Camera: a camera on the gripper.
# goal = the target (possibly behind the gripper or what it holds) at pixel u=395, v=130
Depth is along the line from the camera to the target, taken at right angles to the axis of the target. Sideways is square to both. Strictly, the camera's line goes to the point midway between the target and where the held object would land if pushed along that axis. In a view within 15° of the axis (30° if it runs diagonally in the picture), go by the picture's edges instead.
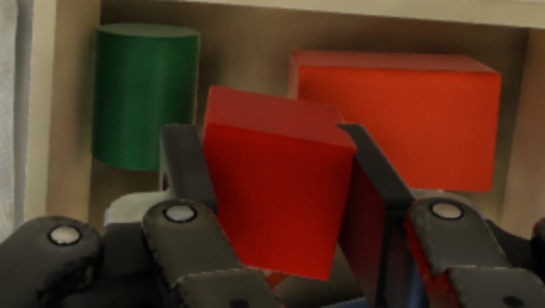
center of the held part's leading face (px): [262, 153]
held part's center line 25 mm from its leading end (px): [268, 196]
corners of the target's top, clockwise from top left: [298, 67], [503, 74], [492, 194], [293, 184]
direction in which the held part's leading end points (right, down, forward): [0.11, -0.24, 0.97]
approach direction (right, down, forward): [0.11, -0.16, 0.98]
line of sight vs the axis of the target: 18 degrees
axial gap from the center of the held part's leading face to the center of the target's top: 9.7 mm
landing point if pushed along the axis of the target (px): [260, 142]
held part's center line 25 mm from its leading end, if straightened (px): [268, 187]

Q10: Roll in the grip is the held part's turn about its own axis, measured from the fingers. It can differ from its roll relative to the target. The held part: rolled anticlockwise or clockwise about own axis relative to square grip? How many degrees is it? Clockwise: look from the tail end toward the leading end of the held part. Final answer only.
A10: clockwise, 8 degrees

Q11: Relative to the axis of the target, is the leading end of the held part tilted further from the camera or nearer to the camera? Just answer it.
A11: nearer

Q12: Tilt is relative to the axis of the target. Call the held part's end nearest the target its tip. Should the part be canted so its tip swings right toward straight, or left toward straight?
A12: Left

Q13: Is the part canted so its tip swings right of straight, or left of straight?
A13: Right

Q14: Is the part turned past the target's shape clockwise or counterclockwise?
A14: clockwise

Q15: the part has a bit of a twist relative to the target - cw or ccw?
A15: cw

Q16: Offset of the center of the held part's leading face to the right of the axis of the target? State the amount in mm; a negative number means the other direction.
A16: -30.3
